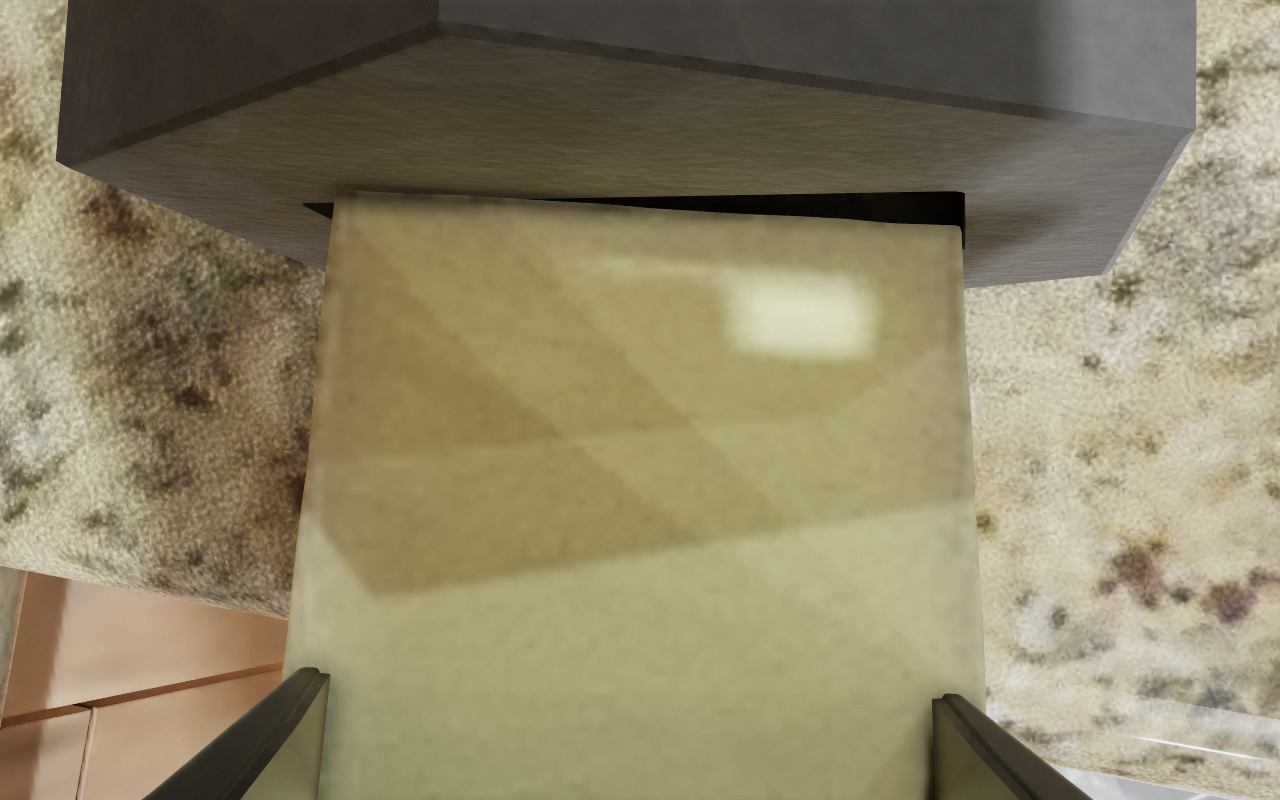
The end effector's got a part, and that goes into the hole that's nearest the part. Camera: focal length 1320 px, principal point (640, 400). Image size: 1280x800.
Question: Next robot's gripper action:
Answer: Swing the part's rear end 13 degrees to the far side, pivoting on its leading end. Twist it 17 degrees counterclockwise, as seen from its rear end. Then guide it straight in.

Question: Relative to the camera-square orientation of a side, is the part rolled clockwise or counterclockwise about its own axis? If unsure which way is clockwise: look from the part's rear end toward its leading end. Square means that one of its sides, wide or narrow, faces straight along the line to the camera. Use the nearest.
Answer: Clockwise

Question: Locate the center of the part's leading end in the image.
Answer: (645, 250)

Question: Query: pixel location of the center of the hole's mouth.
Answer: (643, 227)

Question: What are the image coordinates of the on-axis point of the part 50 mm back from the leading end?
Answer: (629, 692)

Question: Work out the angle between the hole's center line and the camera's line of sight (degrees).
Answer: 78 degrees

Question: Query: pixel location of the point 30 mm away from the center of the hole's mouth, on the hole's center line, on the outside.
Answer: (633, 487)

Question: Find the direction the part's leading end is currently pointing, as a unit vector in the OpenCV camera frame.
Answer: [0.03, -0.95, 0.31]

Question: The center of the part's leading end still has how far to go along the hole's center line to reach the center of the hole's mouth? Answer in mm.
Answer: 2.8 mm

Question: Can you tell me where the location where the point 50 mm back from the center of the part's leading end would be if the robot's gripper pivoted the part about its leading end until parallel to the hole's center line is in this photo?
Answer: (628, 691)

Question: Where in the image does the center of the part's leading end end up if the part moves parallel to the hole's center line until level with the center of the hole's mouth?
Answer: (646, 226)
